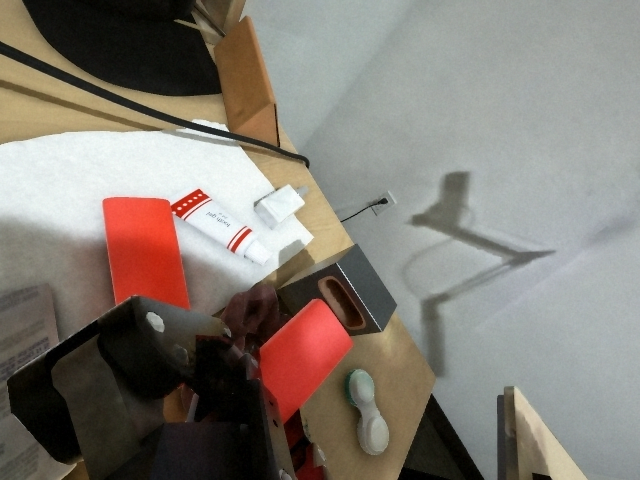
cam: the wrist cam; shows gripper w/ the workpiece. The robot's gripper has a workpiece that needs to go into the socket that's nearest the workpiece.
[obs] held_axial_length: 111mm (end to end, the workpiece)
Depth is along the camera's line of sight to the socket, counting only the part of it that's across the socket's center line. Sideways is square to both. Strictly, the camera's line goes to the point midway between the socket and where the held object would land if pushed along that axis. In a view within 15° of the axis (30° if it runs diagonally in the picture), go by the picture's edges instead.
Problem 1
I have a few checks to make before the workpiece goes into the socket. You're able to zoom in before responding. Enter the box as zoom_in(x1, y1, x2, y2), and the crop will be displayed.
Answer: zoom_in(220, 190, 420, 390)
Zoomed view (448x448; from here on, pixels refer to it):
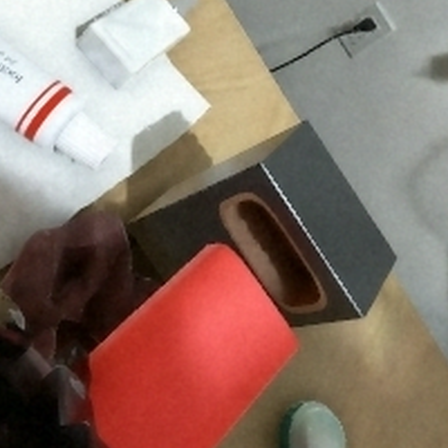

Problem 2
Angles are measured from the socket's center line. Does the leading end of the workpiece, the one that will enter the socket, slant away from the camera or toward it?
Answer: toward

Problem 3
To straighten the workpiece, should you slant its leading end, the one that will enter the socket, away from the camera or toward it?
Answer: away

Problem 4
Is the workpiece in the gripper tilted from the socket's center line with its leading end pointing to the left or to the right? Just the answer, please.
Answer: right

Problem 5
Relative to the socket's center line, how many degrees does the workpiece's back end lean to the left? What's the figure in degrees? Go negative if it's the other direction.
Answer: +5
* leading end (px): [252, 295]
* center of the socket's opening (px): [271, 254]
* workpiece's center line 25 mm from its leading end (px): [195, 354]
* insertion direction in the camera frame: [0.56, -0.41, 0.72]
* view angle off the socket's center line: 50°
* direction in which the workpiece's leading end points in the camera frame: [0.69, -0.52, 0.51]
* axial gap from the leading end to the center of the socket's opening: 20 mm
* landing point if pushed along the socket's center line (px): [282, 257]
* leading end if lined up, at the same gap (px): [240, 292]
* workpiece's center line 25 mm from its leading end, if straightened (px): [205, 353]
